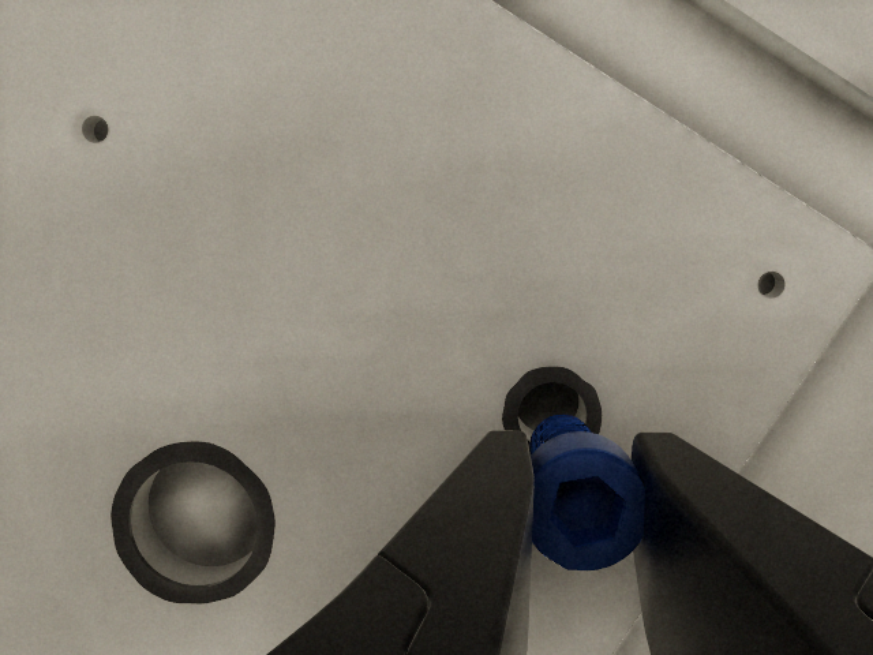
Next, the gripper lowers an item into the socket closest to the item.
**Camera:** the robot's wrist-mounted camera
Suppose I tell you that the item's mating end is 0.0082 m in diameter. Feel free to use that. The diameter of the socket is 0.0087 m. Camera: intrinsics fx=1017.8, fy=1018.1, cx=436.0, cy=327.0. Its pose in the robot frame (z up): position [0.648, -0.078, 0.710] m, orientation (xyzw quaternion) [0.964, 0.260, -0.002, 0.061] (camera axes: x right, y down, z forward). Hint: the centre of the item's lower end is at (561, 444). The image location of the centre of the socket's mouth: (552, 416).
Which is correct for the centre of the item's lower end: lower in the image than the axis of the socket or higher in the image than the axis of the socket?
Lower
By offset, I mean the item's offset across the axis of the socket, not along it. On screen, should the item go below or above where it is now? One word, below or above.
above
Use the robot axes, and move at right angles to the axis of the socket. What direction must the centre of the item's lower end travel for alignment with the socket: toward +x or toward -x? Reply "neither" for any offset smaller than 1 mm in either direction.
-x
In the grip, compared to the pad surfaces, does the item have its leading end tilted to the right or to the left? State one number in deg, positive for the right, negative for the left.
0
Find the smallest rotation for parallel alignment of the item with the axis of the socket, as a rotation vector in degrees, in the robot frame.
[0, 0, 0]
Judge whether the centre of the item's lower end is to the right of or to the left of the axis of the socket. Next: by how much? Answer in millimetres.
1.1 mm right
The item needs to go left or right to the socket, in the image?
Left
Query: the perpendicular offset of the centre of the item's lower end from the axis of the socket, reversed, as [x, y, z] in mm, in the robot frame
[-2.7, 2.4, 0.0]
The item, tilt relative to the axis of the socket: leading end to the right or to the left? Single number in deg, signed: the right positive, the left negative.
0
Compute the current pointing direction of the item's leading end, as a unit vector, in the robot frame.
[0.00, 0.00, -1.00]
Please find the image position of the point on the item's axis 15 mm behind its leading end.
(573, 475)
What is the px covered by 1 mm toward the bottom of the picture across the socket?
7.7
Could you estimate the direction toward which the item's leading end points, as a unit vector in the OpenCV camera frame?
[0.03, -0.12, 0.99]
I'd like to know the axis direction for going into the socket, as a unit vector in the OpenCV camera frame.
[0.04, -0.12, 0.99]
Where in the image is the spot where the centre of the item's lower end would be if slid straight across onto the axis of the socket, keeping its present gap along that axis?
(552, 417)
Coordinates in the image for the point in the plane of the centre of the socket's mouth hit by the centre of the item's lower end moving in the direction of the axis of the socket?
(560, 442)
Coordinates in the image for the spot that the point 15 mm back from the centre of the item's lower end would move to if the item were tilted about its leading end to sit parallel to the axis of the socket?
(572, 475)
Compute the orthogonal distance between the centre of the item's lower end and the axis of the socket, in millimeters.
3.6
